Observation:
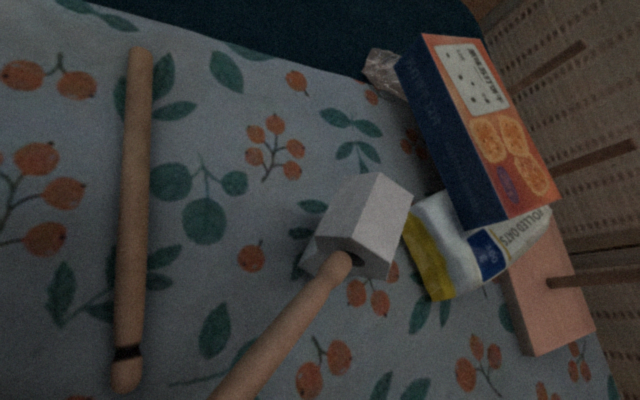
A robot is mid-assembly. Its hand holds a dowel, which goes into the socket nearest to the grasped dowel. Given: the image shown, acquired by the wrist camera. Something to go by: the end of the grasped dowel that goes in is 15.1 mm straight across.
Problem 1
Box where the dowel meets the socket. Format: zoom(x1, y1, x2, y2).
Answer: zoom(240, 190, 390, 340)
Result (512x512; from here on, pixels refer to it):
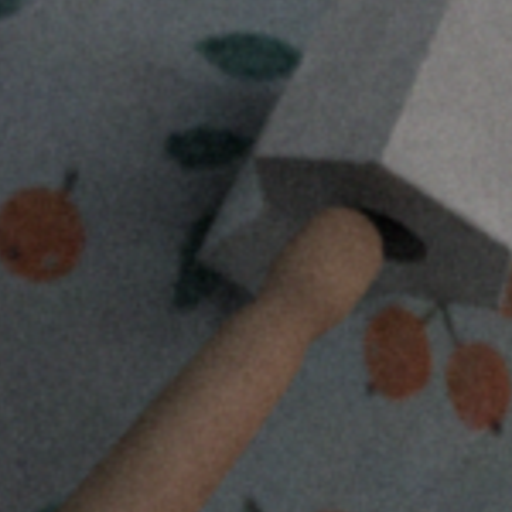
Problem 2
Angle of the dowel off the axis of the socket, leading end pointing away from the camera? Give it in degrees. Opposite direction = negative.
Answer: -2
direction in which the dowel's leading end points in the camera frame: [0.63, -0.65, 0.42]
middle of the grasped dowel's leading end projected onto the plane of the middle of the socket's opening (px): (373,199)
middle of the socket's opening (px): (377,235)
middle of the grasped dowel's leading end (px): (364,218)
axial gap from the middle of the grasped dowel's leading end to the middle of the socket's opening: 4 mm
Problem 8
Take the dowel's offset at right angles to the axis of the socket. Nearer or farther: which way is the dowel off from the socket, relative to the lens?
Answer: Nearer
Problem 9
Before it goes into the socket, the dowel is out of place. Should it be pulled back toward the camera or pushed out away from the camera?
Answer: Pushed out
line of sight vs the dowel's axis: 70°
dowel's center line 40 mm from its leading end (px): (211,409)
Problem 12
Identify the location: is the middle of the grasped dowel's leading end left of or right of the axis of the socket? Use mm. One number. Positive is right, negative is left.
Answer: -3
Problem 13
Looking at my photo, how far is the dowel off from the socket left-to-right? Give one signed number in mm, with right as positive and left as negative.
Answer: -3 mm
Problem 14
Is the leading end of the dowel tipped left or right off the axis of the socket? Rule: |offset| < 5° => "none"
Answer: right
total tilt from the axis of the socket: 15°
